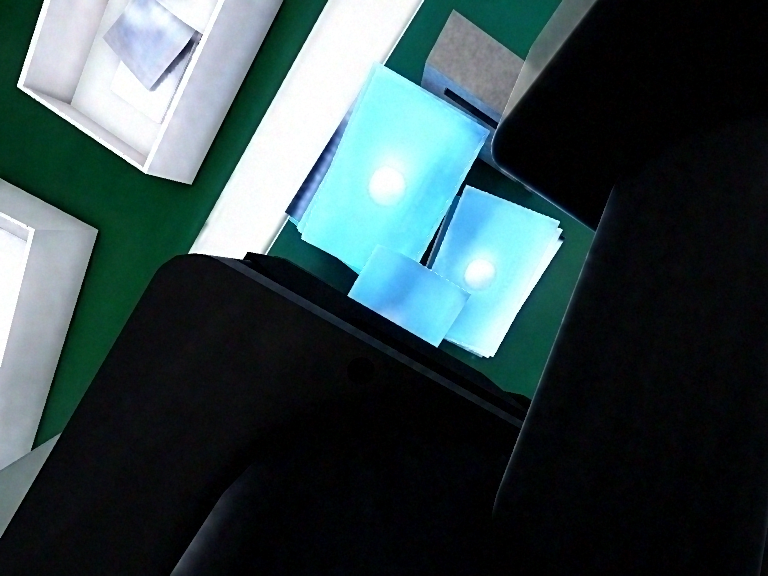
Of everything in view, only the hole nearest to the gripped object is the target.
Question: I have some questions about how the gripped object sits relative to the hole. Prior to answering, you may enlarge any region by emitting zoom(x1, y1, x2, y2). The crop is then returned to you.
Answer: zoom(230, 30, 580, 380)
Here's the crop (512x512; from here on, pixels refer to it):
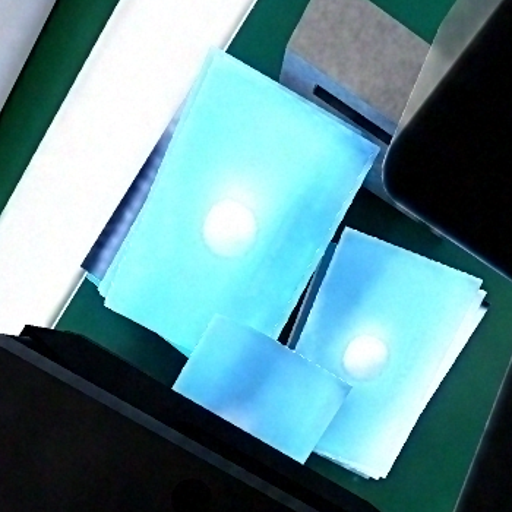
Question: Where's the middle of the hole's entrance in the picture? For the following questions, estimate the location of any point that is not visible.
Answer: (394, 143)
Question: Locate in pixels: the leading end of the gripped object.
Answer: (286, 347)
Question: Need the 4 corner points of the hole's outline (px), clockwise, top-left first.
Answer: (315, 83), (476, 193), (465, 198), (311, 93)
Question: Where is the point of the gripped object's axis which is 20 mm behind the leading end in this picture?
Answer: (258, 393)
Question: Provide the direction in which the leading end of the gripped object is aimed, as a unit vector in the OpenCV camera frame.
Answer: [0.50, -0.86, -0.12]
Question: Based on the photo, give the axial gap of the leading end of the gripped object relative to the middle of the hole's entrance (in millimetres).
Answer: 73 mm
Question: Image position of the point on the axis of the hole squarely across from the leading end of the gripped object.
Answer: (273, 339)
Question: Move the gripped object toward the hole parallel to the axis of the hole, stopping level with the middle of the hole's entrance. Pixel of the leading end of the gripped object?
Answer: (408, 154)
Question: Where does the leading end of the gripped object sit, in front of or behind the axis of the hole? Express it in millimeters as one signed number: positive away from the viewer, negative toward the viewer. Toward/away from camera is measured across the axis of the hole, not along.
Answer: 2
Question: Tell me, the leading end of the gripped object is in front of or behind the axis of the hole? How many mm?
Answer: Behind, 2 mm
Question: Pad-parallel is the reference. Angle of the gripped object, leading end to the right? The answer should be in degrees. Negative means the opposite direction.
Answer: -0.6
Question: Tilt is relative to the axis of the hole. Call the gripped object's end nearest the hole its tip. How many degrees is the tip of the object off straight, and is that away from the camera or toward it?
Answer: 4.6°, away from the camera
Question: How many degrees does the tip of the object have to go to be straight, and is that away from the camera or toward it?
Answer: 4.6°, toward the camera
